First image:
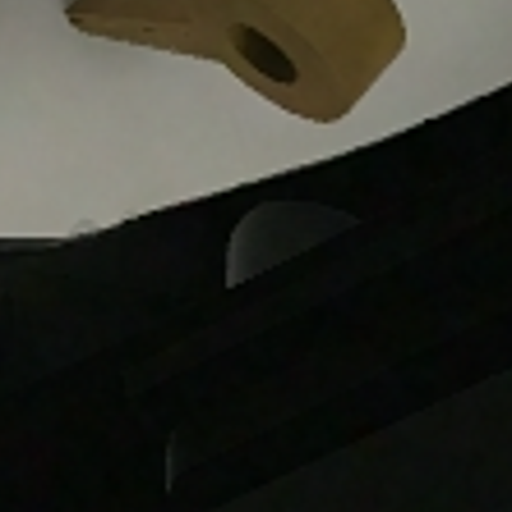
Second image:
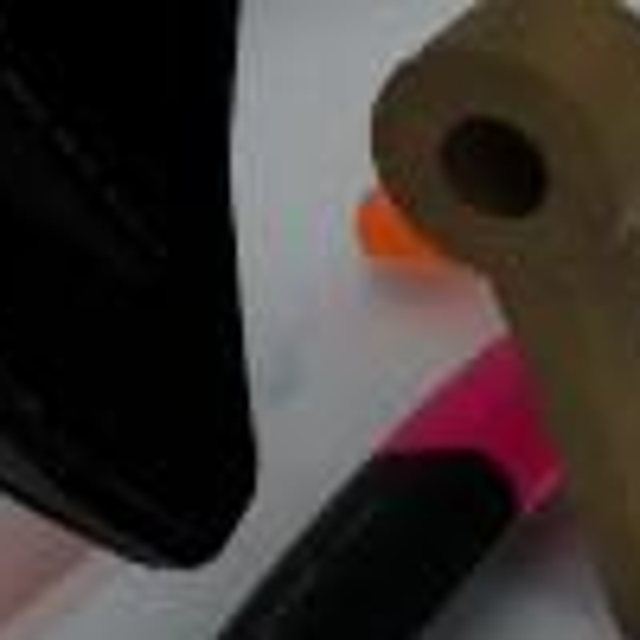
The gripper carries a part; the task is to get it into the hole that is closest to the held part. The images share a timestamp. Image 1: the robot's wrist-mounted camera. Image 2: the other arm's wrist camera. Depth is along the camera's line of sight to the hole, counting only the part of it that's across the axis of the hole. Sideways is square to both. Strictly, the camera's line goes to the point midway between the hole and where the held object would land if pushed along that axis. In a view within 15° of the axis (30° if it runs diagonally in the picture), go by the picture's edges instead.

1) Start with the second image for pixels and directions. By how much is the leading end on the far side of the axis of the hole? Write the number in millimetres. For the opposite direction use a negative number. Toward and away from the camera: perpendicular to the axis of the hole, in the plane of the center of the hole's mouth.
-2.5
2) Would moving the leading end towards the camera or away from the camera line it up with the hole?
Away
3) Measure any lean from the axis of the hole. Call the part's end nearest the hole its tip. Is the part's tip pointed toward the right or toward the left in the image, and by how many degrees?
Toward the right, 7°
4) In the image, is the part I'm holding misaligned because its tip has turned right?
Yes
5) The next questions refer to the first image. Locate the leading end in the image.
[140, 211]
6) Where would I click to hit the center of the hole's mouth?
[261, 54]
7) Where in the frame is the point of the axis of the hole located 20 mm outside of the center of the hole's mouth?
[185, 139]
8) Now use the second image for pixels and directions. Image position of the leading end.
[309, 319]
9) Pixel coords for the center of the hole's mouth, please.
[493, 168]
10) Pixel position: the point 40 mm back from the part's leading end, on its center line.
[42, 524]
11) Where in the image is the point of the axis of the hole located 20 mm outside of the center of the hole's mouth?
[386, 264]
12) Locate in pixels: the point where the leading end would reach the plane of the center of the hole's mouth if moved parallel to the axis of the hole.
[496, 149]
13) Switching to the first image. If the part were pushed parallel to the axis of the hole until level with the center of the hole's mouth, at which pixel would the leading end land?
[275, 60]
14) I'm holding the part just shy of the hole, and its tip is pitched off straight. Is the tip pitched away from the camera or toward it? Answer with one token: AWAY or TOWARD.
AWAY
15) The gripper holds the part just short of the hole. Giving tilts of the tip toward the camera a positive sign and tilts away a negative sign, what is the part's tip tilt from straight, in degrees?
-7°
